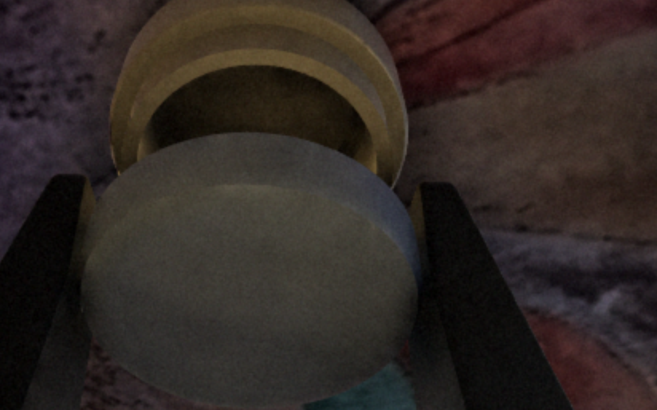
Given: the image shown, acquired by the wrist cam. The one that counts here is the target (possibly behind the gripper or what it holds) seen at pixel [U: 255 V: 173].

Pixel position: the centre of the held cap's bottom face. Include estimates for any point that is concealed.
(250, 258)
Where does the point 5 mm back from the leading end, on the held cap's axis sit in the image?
(249, 289)
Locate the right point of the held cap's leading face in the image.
(415, 265)
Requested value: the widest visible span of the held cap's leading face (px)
330 px
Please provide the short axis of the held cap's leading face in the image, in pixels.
231 px
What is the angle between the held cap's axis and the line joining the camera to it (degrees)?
46 degrees
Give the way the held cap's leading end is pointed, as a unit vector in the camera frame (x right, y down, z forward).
[0.04, -0.67, 0.74]
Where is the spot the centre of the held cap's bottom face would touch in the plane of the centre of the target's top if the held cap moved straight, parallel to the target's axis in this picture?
(252, 217)
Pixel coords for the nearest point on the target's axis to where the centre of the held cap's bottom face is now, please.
(254, 213)
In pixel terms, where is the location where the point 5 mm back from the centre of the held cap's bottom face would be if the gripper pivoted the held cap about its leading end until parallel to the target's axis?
(249, 285)
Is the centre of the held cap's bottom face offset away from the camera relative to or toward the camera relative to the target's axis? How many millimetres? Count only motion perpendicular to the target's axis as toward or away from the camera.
away, 6.6 mm
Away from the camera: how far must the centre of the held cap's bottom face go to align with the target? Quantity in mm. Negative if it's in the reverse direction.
-6.6
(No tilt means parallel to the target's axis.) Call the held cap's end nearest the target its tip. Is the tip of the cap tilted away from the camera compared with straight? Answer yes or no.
no
